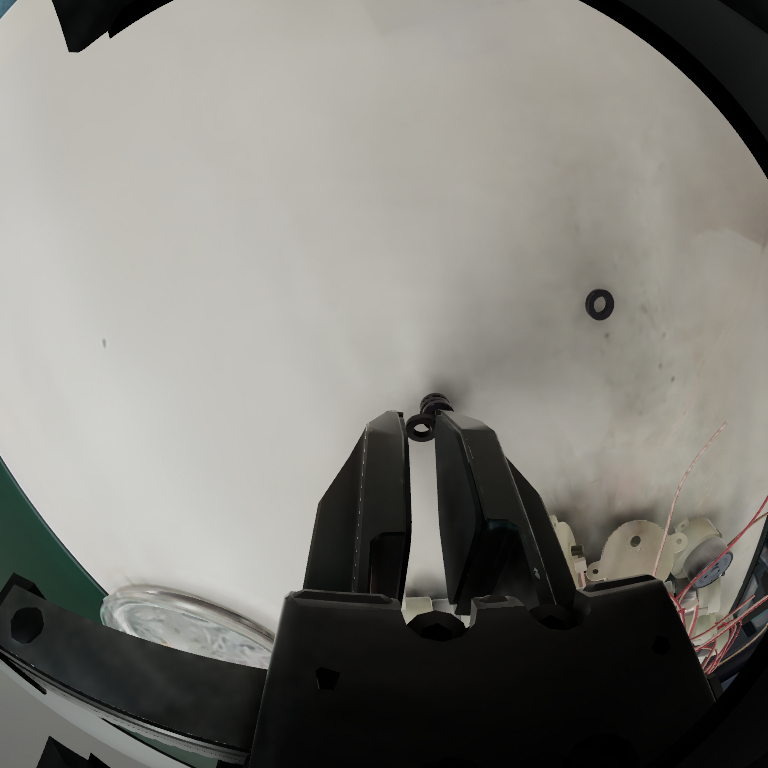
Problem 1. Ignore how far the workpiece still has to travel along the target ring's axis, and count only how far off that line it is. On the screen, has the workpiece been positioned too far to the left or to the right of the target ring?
It has been positioned too far to the left.

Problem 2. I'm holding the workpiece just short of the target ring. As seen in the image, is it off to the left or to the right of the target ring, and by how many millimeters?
To the left, 5 mm

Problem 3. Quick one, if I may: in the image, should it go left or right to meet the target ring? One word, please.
right

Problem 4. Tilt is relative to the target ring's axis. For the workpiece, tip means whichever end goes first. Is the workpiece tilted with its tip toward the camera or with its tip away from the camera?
It's tilted 15° with its tip toward the camera.

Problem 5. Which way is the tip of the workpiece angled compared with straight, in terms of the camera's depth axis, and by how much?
Toward the camera, 15°
